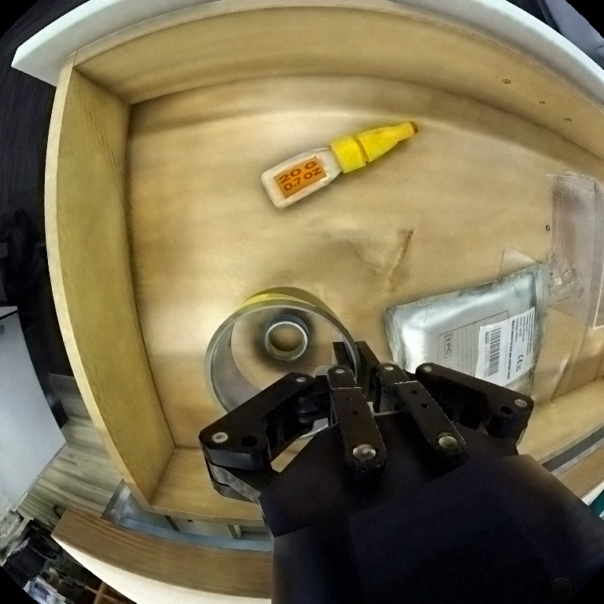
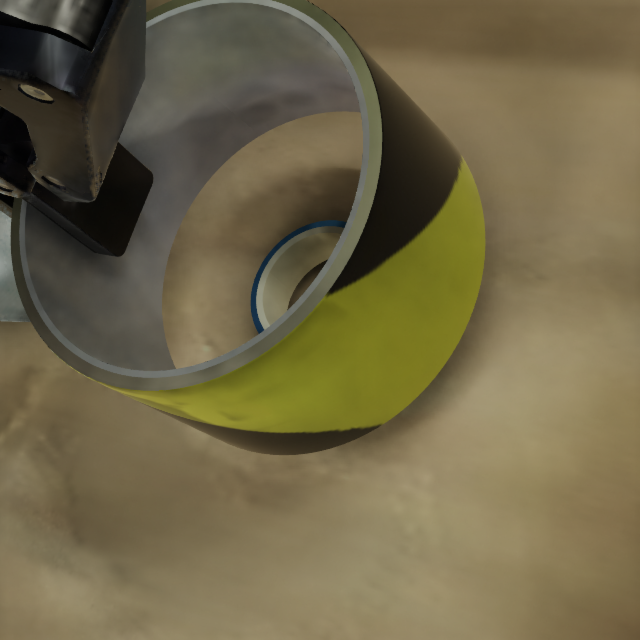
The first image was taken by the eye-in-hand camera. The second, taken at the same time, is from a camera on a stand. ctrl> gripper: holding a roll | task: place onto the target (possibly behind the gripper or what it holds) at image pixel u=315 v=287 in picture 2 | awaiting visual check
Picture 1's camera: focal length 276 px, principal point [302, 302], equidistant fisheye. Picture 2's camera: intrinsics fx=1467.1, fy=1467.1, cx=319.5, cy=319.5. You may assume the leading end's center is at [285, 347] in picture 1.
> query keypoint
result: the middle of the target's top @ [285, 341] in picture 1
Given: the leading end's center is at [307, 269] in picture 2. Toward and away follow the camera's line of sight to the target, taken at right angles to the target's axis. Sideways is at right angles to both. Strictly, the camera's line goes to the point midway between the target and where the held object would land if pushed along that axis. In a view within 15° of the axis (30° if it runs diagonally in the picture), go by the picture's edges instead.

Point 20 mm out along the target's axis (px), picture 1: [285, 353]
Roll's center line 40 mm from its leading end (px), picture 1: [282, 370]
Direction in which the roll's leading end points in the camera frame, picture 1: [-0.02, -0.17, 0.98]
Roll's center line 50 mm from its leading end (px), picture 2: [191, 185]
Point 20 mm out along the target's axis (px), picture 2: [276, 250]
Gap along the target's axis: 6.3 mm
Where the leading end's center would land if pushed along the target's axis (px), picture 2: [319, 280]
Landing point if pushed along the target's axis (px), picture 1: [285, 343]
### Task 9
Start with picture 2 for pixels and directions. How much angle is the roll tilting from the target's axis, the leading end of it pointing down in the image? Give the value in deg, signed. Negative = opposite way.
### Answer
-4
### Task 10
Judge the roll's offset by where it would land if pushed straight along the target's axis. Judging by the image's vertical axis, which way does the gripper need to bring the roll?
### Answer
Down
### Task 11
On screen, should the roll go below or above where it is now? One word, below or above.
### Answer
below
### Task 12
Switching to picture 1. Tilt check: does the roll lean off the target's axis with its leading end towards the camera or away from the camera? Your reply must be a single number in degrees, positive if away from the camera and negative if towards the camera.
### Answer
5
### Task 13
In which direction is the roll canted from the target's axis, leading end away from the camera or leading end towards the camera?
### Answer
Away
